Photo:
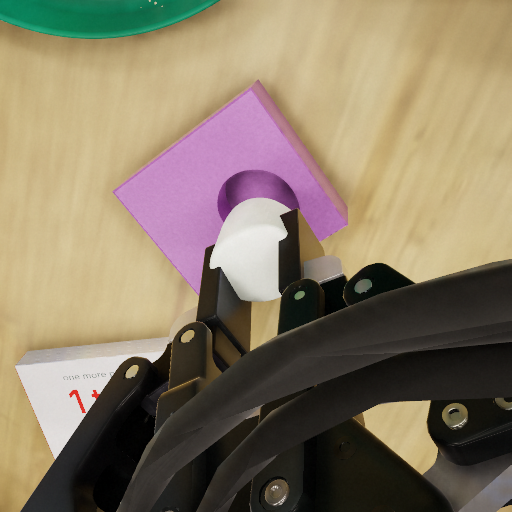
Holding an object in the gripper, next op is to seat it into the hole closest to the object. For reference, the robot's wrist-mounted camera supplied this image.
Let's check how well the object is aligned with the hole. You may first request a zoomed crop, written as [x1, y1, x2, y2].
[180, 140, 380, 340]
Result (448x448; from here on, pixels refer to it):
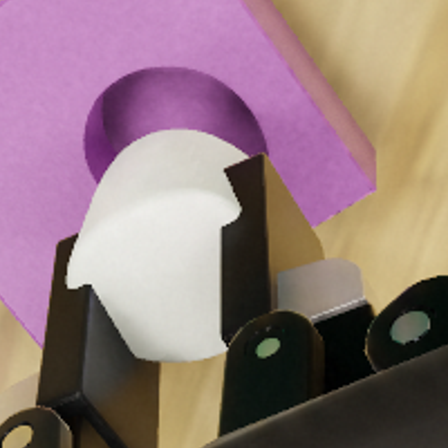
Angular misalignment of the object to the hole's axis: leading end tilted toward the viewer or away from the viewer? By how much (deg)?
1° toward
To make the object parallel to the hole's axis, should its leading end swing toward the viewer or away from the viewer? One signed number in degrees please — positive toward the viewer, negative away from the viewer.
-1
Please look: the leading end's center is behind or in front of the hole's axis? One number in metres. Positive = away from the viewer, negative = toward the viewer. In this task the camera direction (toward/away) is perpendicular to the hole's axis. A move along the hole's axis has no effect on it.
0.0021
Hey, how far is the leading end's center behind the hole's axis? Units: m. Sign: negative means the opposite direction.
0.0021
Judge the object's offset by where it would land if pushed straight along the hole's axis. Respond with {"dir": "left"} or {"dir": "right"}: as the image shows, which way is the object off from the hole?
{"dir": "right"}
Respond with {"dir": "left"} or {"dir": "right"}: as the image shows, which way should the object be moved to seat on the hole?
{"dir": "left"}
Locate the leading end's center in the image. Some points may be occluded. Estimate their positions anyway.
[193, 204]
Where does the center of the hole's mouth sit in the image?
[176, 150]
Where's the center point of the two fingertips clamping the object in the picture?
[191, 245]
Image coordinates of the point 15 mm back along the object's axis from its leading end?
[181, 242]
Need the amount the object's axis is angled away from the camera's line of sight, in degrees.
24
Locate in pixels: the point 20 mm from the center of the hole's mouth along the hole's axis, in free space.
[160, 193]
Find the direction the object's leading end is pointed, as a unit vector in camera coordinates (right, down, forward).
[0.14, -0.43, 0.89]
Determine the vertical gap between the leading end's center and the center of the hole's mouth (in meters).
0.0148
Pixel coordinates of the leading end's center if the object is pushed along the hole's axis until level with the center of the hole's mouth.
[203, 171]
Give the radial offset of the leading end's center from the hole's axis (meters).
0.0060
